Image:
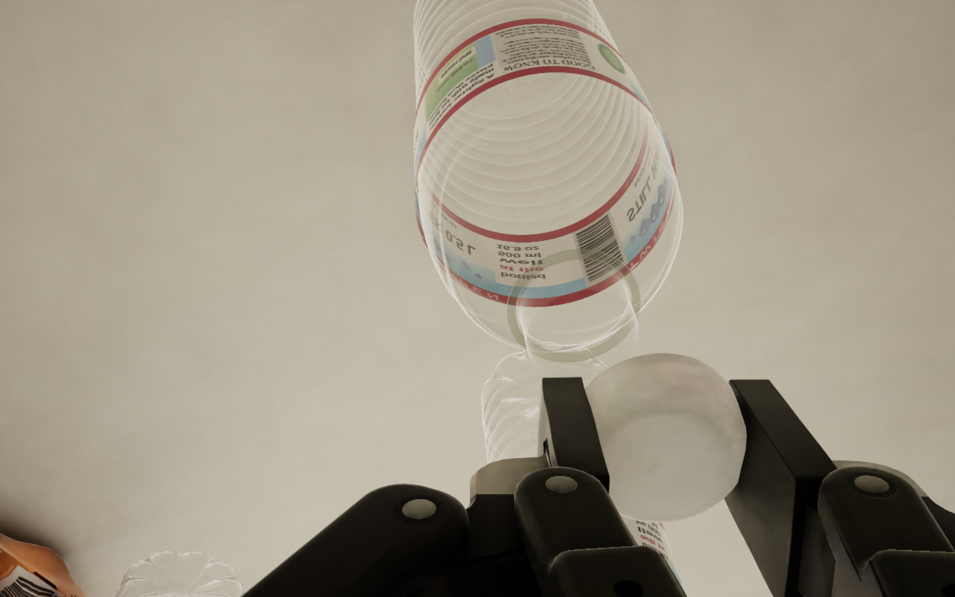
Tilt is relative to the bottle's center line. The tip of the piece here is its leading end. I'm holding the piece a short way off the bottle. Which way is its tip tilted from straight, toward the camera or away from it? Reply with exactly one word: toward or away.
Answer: away
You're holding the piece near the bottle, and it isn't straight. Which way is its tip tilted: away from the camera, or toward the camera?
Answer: away
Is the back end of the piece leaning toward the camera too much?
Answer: Yes
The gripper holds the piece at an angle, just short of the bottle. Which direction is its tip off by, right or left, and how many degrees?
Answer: Right, 3 degrees
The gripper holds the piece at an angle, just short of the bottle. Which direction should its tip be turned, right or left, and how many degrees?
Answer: Left, 3 degrees
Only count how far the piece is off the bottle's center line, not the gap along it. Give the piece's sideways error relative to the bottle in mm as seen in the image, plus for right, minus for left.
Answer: +7.7 mm
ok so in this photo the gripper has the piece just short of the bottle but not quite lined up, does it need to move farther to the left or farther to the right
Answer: farther to the left
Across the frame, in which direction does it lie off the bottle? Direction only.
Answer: right
